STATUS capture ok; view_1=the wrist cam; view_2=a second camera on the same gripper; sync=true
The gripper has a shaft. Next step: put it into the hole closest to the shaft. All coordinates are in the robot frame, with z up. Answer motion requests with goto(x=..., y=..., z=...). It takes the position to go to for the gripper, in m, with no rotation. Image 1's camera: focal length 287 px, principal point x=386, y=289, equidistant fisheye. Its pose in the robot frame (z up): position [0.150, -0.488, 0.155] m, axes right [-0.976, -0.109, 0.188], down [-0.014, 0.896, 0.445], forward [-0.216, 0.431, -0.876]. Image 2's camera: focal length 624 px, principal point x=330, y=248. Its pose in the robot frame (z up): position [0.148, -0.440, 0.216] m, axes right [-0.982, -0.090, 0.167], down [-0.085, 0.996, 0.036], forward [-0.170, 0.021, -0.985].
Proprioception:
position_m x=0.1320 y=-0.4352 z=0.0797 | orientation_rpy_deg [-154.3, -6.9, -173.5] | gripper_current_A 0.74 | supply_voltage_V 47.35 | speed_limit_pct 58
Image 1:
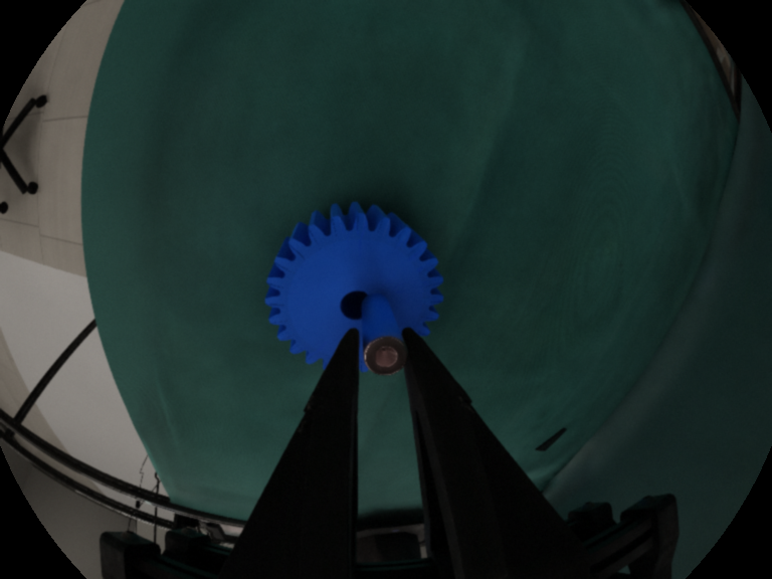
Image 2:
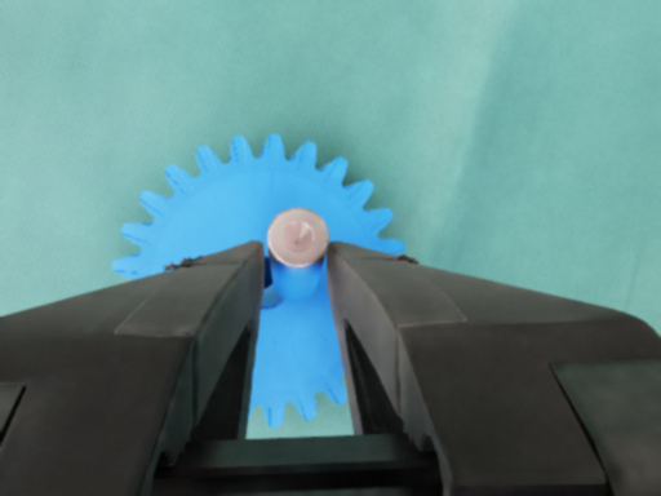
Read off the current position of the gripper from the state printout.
x=0.1320 y=-0.4352 z=0.0797
